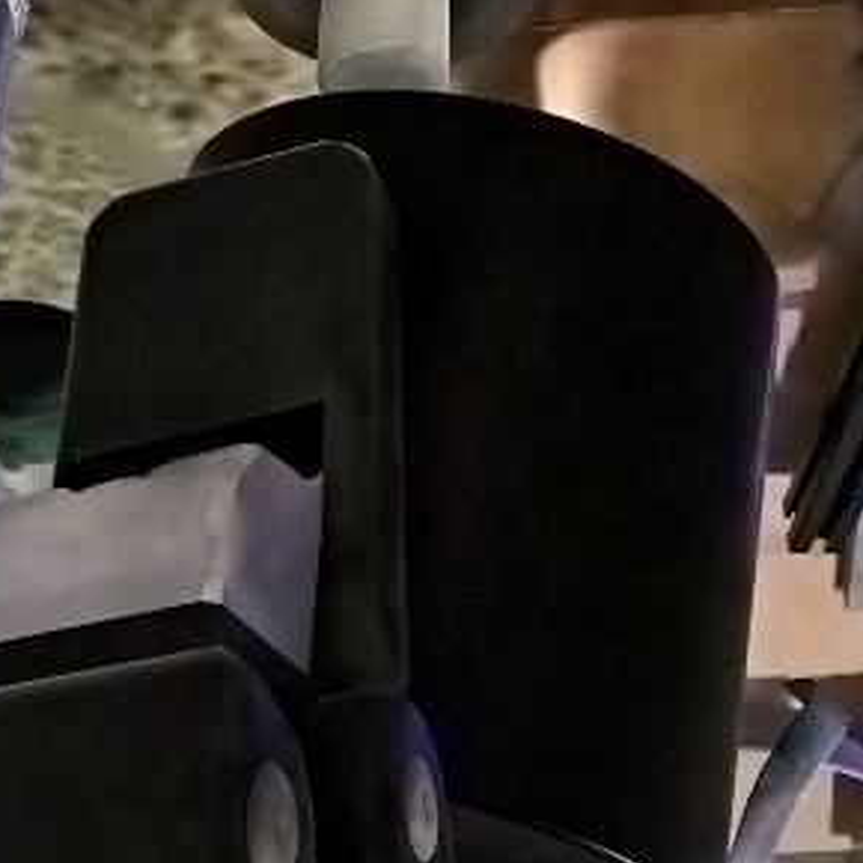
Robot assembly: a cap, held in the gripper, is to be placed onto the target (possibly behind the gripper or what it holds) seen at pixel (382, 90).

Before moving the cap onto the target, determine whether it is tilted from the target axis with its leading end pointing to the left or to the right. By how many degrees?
Right, 12°

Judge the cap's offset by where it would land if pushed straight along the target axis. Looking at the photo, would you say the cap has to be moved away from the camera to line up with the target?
No

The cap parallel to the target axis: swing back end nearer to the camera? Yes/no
Yes

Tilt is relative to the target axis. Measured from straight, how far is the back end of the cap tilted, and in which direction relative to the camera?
3°, away from the camera
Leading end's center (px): (476, 269)
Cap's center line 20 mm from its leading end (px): (425, 493)
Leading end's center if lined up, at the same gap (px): (376, 256)
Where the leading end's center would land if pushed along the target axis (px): (475, 104)
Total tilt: 12°
